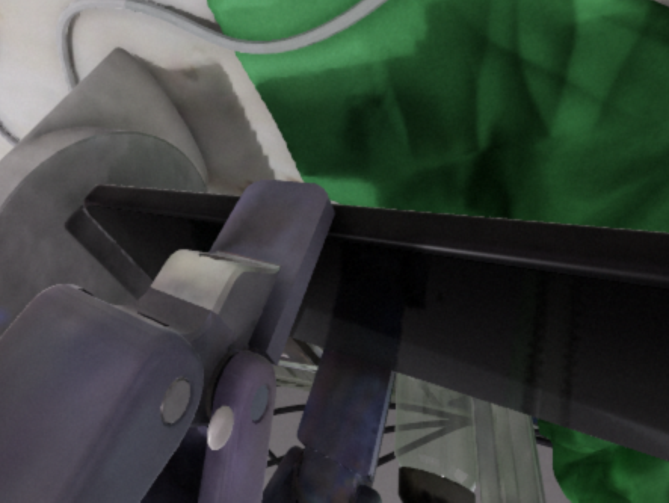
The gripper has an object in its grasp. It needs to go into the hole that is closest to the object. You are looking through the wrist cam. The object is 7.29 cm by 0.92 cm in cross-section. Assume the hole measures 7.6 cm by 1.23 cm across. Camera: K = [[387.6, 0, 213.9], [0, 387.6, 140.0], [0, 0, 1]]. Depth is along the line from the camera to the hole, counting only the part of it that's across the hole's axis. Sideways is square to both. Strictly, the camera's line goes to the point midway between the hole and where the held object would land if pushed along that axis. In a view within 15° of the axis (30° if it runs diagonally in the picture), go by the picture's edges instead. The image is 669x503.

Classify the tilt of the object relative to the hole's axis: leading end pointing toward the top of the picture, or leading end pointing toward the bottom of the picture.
down
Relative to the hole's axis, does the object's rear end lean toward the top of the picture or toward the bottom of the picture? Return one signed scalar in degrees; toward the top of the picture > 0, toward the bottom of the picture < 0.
+8
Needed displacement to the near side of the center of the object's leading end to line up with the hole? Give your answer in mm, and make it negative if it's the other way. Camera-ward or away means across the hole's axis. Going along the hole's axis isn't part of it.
-14.7
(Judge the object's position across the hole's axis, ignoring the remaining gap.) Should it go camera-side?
No.
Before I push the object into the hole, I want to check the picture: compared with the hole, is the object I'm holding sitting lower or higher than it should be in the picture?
higher
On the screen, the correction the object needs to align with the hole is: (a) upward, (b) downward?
(b) downward
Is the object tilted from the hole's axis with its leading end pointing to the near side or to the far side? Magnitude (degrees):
near side, 1°
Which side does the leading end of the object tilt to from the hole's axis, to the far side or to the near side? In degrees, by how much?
near side, 1°
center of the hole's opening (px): (121, 264)
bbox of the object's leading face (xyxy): [79, 188, 172, 293]
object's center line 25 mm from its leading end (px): (173, 255)
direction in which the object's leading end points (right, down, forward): [-0.79, 0.02, 0.62]
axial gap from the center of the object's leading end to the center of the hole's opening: 17.9 mm
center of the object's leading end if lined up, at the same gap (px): (143, 276)
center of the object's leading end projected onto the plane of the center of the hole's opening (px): (109, 234)
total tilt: 8°
